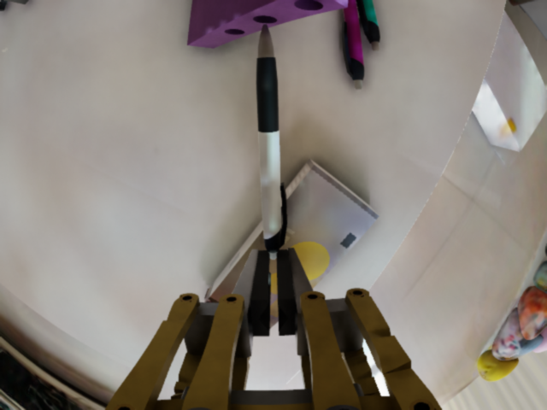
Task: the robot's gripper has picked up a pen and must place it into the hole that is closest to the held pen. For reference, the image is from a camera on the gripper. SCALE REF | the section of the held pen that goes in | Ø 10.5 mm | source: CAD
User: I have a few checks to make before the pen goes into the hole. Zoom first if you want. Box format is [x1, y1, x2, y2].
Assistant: [210, 0, 310, 100]
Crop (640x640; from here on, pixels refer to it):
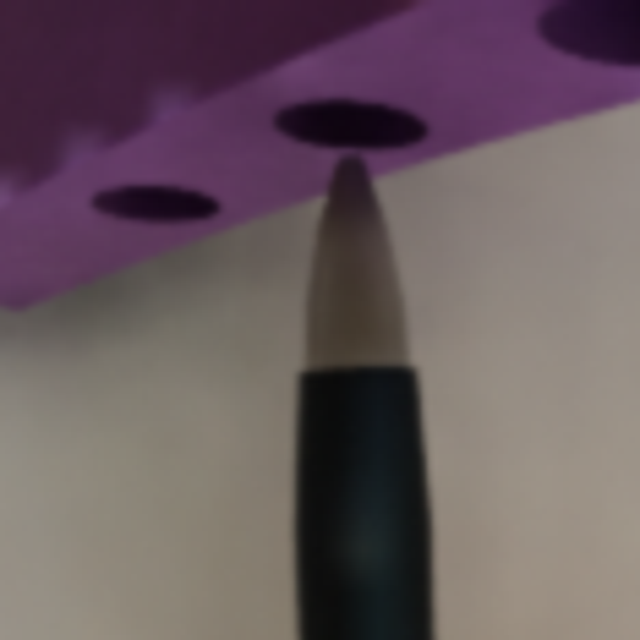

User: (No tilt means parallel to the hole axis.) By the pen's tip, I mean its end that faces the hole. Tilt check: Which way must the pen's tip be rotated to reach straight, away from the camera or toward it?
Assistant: The tip must be rotated 8° away from the camera.

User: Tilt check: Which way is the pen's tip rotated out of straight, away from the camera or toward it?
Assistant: The tip is rotated 8° toward the camera.

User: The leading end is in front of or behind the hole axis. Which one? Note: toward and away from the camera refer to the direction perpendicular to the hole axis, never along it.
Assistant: In front

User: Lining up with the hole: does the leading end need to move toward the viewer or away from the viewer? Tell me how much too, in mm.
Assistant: 3.2 mm away

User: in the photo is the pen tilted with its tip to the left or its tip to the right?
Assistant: left

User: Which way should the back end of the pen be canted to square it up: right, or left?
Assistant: It should be canted left.
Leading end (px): [350, 156]
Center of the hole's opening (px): [350, 126]
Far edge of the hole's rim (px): [348, 149]
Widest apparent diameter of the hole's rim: 154 px
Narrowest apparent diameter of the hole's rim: 49 px
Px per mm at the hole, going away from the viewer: 4.1
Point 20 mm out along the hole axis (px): [330, 359]
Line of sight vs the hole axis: 70 degrees
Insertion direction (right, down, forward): [0.08, -0.94, -0.35]
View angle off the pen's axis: 79 degrees
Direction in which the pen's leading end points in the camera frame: [-0.03, -0.88, -0.48]
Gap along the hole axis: 3.7 mm
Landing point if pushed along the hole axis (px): [354, 113]
